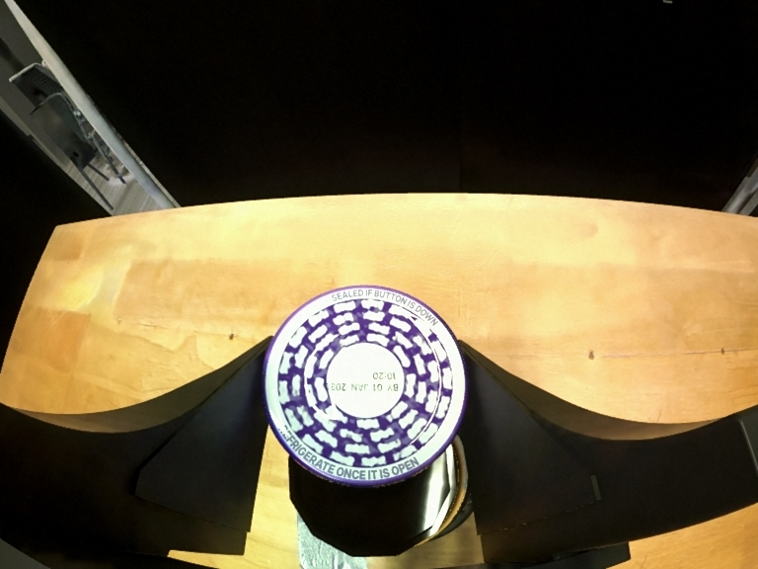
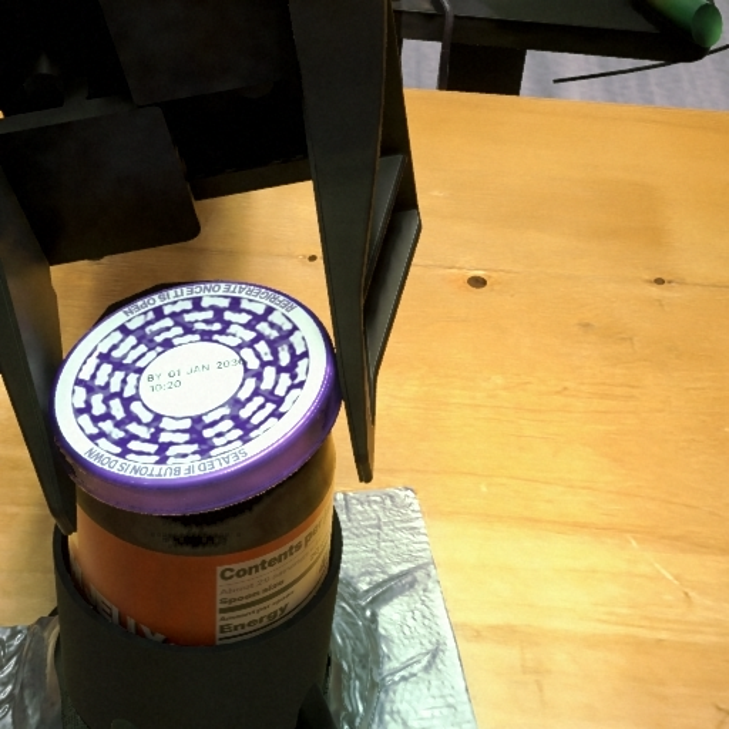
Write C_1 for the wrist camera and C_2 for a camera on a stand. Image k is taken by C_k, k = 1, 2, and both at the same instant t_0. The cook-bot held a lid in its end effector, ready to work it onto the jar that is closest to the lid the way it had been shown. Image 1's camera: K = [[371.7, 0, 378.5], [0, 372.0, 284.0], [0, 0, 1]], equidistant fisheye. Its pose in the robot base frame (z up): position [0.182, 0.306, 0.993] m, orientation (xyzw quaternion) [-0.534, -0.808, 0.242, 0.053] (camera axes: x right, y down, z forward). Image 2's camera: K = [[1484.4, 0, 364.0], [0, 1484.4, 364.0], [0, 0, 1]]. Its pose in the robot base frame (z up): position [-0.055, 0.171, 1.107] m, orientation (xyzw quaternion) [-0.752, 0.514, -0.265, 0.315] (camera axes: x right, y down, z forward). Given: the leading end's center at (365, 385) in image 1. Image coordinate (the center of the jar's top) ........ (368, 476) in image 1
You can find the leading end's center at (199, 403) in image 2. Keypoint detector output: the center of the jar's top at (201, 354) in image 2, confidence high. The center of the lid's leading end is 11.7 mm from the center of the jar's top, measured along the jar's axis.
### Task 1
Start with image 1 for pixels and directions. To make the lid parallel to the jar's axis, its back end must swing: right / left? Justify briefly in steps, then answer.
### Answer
Leading end at (365, 385)
10 mm back along its center line: (365, 378)
If it were straight, that would be at (358, 378)
The difference has a component of 7.1 px right
At about 3.25 px/mm, that's 7.1 / 3.25 = 2.2 mm
Its back end leans asin(2.2 / 10) = 13° that way, so its leading end points left
Answer: Left
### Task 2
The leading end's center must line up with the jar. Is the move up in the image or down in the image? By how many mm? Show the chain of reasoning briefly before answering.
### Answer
Leading end at (365, 385), jar at (368, 476)
Gap along the axis ≈ 11.7 mm
Pushed straight on, it lands at (372, 391)
Its miss has a component of 85.4 px up in the image
Scale that way ≈ 2.81 px/mm
Offset = 85.4 / 2.81 = 30.4 mm
Answer: Down, 30.4 mm
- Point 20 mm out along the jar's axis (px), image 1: (354, 479)
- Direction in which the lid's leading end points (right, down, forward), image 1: [-0.04, 0.47, 0.88]
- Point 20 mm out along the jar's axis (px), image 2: (201, 291)
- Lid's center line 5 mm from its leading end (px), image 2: (194, 388)
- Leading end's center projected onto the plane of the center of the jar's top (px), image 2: (199, 440)
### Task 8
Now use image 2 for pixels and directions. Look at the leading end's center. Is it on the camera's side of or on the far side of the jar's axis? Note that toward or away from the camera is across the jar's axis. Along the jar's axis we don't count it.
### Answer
Camera's side
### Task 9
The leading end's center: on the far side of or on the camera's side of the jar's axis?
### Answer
Camera's side
